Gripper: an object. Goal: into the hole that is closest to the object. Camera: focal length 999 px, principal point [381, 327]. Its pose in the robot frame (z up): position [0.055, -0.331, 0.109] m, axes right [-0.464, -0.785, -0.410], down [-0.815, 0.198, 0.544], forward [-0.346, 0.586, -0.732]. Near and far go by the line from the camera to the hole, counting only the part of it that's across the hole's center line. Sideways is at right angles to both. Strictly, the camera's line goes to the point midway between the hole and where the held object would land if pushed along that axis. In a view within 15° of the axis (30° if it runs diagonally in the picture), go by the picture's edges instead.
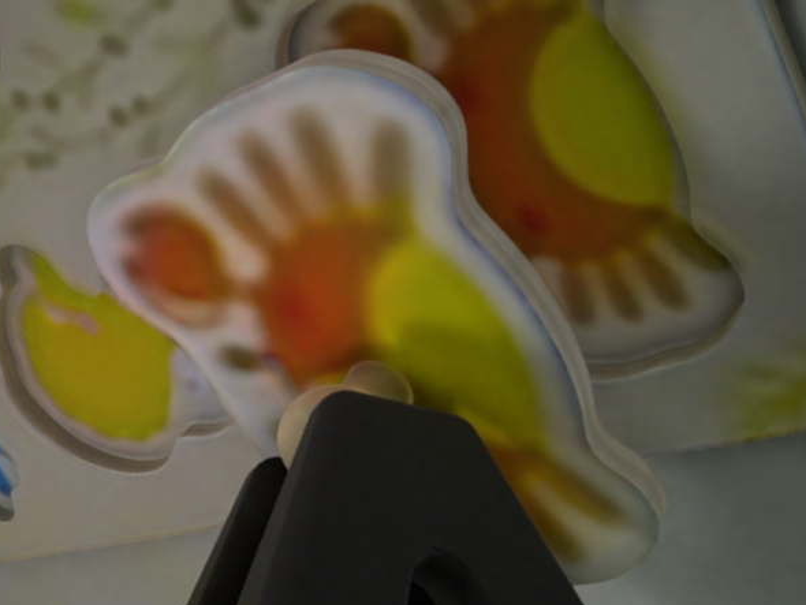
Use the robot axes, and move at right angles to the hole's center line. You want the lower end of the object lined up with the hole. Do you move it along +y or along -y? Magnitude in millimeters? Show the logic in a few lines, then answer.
Move right ≈ -0.6 mm, along [-0.85, -0.52, 0.00]
Move to the far side ≈ -4.5 mm, along [-0.52, 0.85, 0.00]
y: -0.6 × -0.52 + -4.5 × 0.85 = -3.5 mm
=> -y, 3.5 mm

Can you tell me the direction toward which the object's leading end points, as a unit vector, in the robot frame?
[0.03, 0.01, -1.00]

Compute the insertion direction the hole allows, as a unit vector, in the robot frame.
[0.00, 0.00, -1.00]

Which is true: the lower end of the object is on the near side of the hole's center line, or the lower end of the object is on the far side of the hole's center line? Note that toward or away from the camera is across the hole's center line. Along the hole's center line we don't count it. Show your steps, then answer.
Leading end at [375, 361], hole at [498, 184]
Gap along the axis ≈ 32.1 mm
Pushed straight in, it lands at [484, 212]
Its miss has a component of 31.3 px to the far side
Scale that way ≈ 7.01 px/mm
Offset = 31.3 / 7.01 = 4.5 mm
=> Far side
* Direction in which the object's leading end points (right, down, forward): [0.39, -0.57, 0.73]
